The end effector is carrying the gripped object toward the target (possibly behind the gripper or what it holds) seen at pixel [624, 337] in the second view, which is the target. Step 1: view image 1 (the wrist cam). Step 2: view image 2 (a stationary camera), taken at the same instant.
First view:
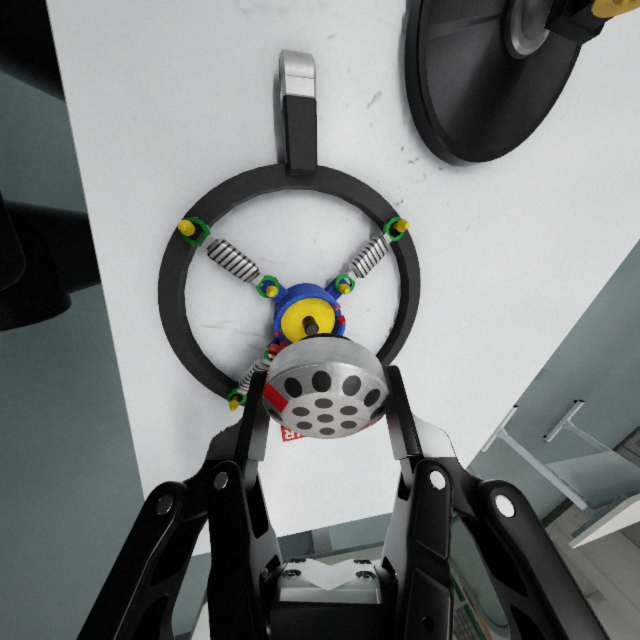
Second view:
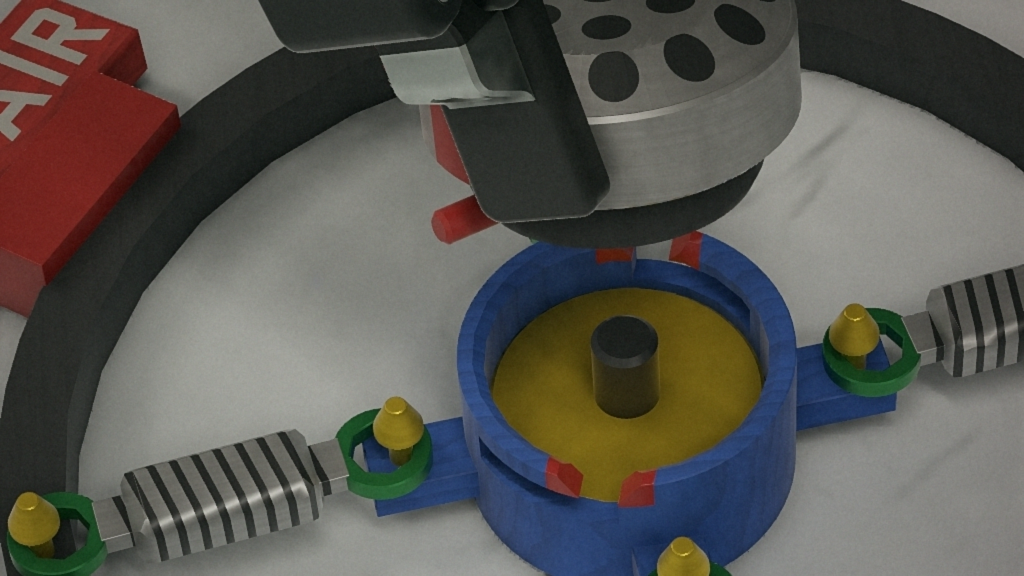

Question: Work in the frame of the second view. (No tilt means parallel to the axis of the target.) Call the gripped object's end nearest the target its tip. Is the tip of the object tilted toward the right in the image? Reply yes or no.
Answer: yes

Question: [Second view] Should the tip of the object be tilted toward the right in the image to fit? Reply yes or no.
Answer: no

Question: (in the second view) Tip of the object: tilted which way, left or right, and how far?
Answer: 2° to the right

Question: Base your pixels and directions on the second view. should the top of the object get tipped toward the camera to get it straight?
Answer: yes

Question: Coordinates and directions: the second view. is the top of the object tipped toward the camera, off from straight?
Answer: no

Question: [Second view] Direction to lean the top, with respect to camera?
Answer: Toward the camera.
